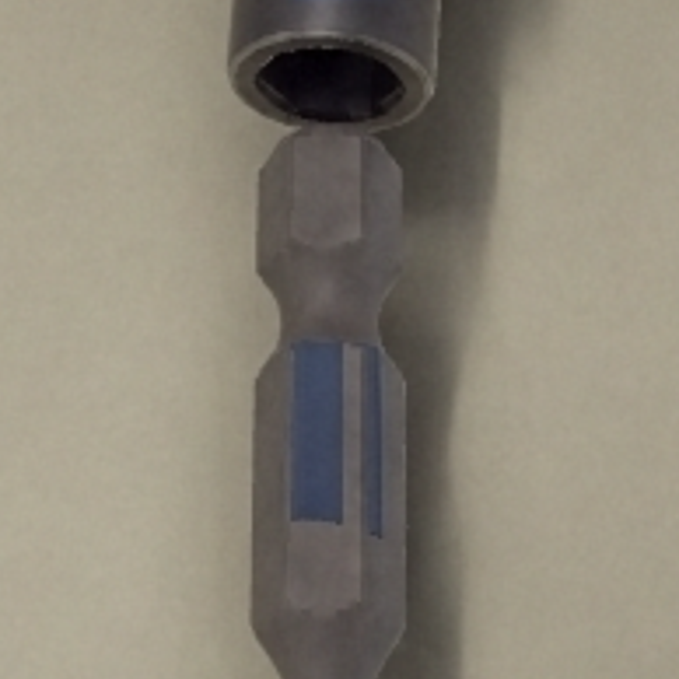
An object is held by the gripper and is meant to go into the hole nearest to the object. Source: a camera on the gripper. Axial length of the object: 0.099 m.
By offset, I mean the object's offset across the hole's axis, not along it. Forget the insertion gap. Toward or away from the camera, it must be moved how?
Toward the camera
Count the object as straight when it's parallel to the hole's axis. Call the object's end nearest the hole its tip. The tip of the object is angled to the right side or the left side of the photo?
It is angled to the left side.
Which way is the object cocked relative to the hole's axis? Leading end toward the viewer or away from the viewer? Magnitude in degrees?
5° away
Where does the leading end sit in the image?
(329, 152)
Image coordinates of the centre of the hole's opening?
(330, 86)
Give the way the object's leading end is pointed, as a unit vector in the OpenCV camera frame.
[-0.03, -0.91, 0.42]
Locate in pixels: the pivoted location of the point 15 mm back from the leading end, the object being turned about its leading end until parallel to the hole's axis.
(307, 433)
